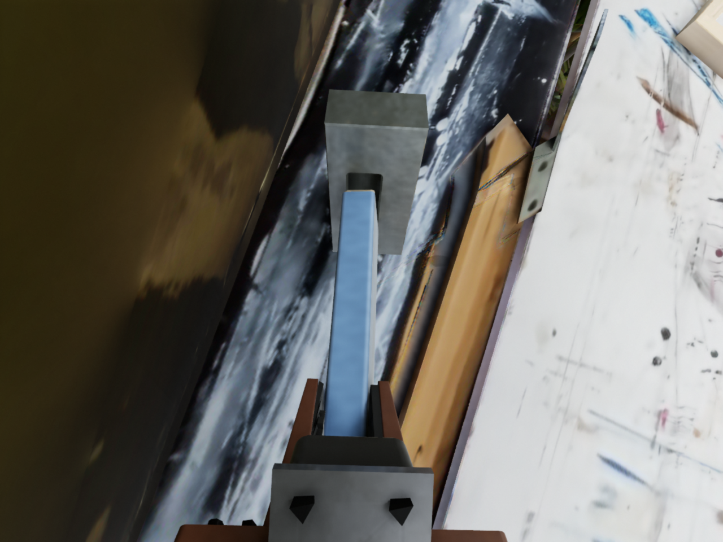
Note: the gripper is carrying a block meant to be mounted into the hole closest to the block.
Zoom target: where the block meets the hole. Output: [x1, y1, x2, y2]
[190, 140, 560, 510]
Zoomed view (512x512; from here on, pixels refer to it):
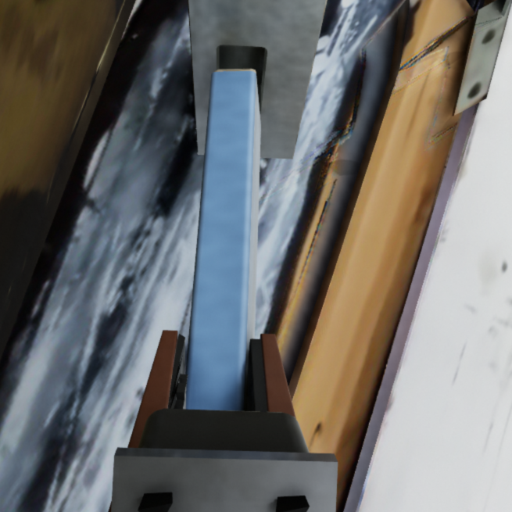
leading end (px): (238, 92)
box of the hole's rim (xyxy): [216, 44, 267, 117]
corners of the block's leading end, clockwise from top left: (213, 66), (255, 65), (259, 114), (223, 115)
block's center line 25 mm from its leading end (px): (235, 146)
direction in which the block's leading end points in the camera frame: [0.05, -0.89, 0.45]
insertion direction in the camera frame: [0.04, -0.85, 0.53]
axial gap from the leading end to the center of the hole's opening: 2.5 mm
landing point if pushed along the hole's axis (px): (238, 87)
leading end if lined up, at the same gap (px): (239, 88)
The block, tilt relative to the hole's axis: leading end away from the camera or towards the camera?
towards
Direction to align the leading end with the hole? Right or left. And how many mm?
0.6 mm right
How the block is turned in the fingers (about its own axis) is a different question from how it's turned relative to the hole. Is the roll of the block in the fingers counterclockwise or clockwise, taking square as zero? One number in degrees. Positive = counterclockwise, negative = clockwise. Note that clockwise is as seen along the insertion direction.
9
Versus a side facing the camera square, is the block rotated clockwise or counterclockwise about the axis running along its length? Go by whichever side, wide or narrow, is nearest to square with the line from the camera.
counterclockwise
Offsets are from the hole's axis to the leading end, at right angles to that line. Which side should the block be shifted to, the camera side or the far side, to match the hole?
The camera side, 2.1 mm.
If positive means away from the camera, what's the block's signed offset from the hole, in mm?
+2.1 mm
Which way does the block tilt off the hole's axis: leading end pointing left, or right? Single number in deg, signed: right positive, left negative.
0
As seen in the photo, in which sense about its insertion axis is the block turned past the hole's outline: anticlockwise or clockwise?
anticlockwise
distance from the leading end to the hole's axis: 2.1 mm
